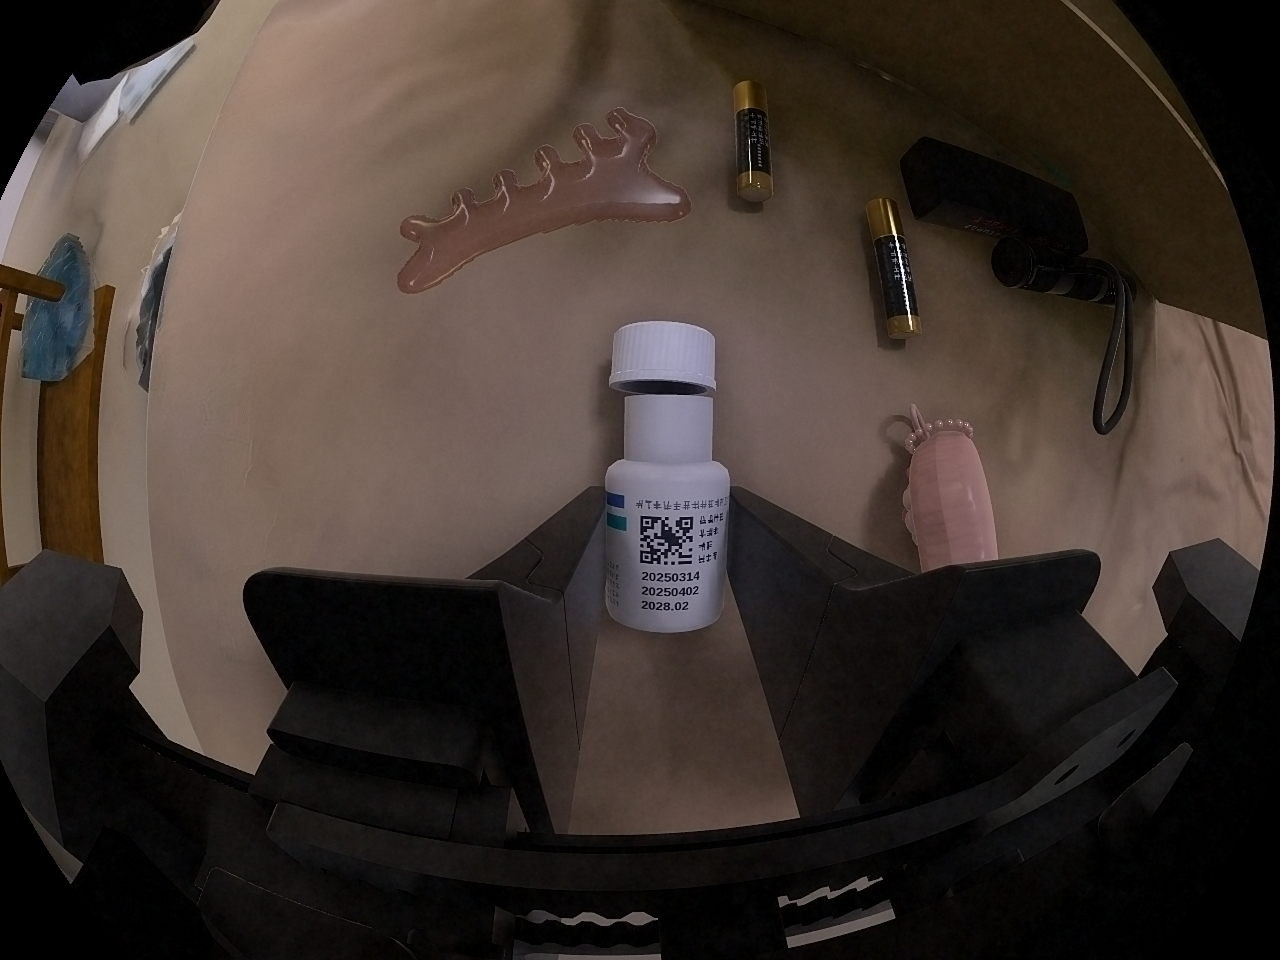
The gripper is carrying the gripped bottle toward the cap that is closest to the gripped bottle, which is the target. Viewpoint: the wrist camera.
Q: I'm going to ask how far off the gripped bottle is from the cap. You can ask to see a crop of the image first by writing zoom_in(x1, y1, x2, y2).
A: zoom_in(450, 270, 850, 670)
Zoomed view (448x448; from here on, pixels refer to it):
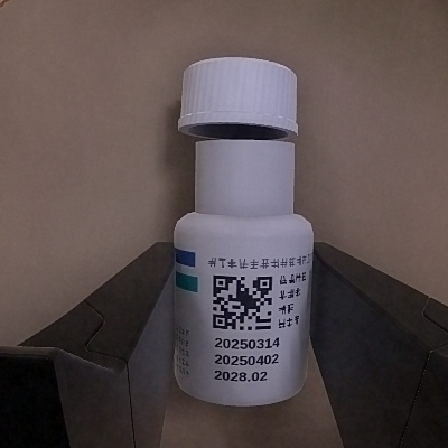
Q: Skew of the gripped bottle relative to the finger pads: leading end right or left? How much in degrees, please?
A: 0°
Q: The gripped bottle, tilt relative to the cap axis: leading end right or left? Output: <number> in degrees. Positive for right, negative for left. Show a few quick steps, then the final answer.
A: Leading end at [245, 143]
30 mm back along its center line: [242, 296]
If it were straight, that would be at [237, 298]
The difference has a component of 5.0 px right
At about 5.12 px/mm, that's 5.0 / 5.12 = 1.0 mm
Its tail end leans asin(1.0 / 30) = 2° that way, so its leading end points left
=> -2
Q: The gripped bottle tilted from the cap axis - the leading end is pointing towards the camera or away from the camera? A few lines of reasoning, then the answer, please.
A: If it were straight, the gripped bottle would be seen about 82° from end-on
It's seen about 86° from end-on
Its tail end leans 86 - 82 = 4° away from the camera, so its leading end points towards the camera
=> Towards
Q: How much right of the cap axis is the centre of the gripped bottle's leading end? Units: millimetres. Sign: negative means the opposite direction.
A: +1.5
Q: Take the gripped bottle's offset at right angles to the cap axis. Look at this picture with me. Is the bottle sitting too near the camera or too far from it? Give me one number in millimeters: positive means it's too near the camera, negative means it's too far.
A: +7.7 mm
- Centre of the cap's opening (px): [237, 132]
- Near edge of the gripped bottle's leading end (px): [245, 139]
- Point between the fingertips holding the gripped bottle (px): [230, 266]
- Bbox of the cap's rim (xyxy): [186, 123, 288, 140]
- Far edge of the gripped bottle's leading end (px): [244, 146]
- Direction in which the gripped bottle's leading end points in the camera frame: [0.01, -0.99, -0.10]
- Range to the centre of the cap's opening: 11.3 cm
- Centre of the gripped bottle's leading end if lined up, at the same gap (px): [237, 147]
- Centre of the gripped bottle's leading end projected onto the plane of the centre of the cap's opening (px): [245, 126]
